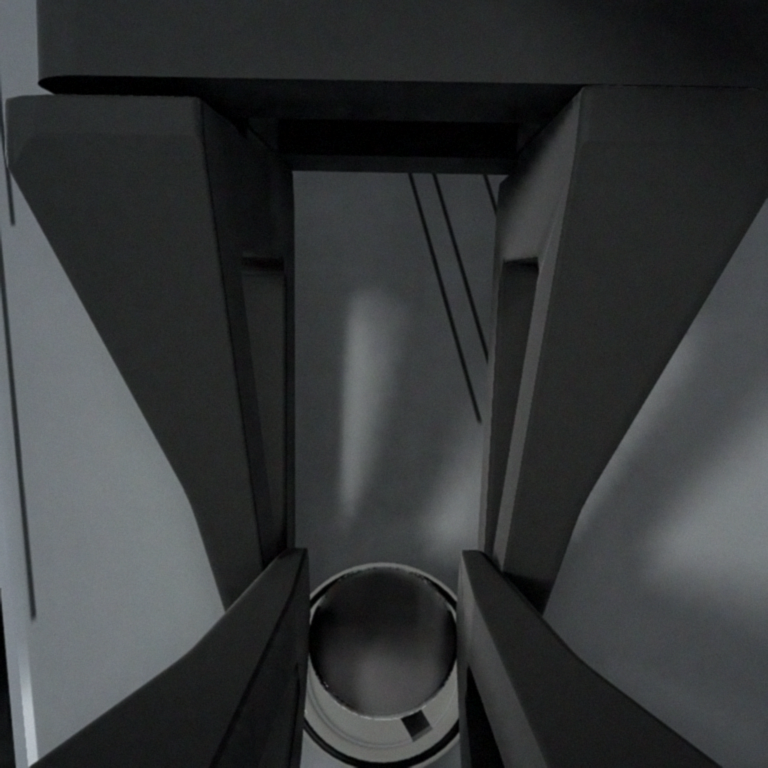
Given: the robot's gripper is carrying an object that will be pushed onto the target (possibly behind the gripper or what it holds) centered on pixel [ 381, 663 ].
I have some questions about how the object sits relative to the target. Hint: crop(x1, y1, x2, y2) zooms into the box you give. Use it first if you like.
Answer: crop(190, 338, 620, 768)
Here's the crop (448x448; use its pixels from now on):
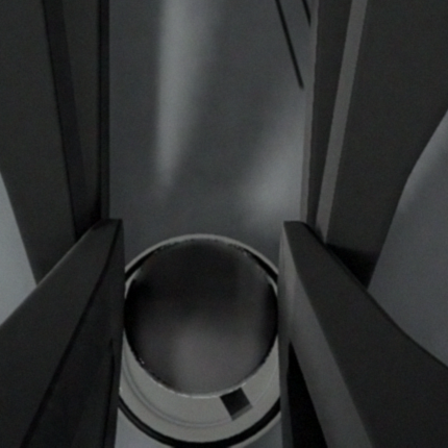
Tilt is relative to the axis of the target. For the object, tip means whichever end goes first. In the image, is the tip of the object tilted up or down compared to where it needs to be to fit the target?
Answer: down
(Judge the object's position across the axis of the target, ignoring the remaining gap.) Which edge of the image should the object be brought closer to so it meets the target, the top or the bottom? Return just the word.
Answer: bottom
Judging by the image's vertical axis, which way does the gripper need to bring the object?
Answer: Down
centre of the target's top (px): (199,339)
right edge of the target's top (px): (295,339)
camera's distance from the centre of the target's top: 12.5 cm
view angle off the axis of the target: 1 degree
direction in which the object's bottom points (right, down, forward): [-0.01, 0.41, 0.91]
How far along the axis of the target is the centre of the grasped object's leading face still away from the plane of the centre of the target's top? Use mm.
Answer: Hard to tell when looking along the axis: probably 0 to 12 mm. A side view would help.
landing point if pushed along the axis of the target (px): (201,317)
